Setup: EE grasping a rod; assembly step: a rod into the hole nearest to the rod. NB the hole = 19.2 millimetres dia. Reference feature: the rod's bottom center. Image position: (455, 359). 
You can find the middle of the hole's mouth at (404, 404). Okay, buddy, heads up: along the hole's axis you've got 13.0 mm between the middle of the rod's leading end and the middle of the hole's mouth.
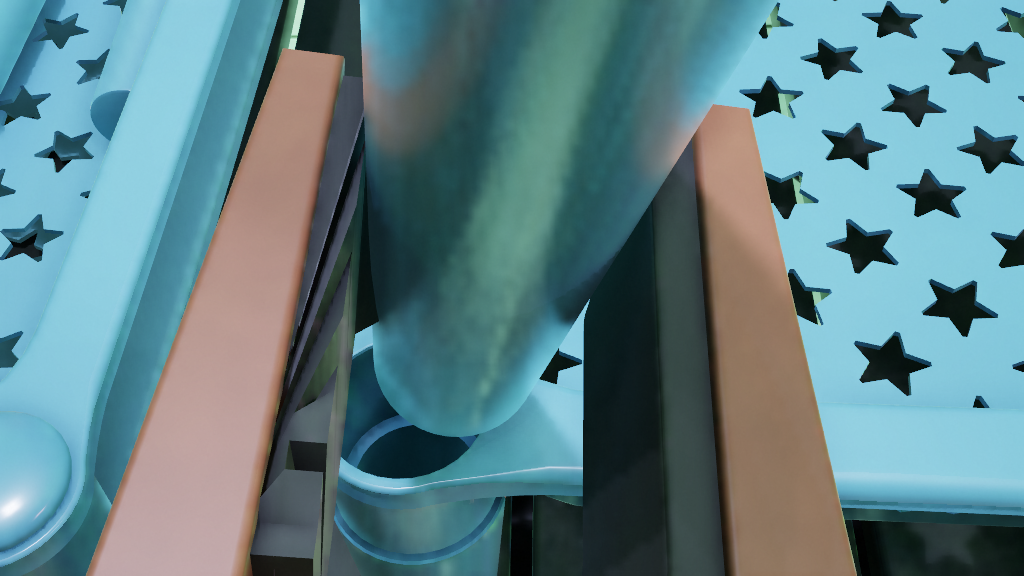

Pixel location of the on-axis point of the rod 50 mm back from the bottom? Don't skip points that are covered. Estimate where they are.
(509, 159)
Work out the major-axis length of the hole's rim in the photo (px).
165 px
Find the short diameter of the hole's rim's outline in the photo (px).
138 px
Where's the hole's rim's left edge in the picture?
(321, 416)
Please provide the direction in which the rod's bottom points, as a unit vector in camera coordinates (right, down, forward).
[-0.12, 0.33, 0.94]
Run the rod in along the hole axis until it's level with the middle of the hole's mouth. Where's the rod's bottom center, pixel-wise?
(461, 422)
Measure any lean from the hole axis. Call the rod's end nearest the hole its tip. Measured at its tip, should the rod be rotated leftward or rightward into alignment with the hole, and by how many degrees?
Rightward, 5°
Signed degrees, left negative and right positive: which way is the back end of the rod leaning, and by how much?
+5°
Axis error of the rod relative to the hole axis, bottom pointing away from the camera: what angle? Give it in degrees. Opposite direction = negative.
20
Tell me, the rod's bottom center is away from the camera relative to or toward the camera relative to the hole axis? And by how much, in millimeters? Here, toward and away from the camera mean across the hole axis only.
toward, 3.5 mm
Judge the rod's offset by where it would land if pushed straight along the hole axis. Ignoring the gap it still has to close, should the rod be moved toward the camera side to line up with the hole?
No
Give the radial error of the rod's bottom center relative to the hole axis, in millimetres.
7.3 mm
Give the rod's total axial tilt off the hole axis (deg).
20°
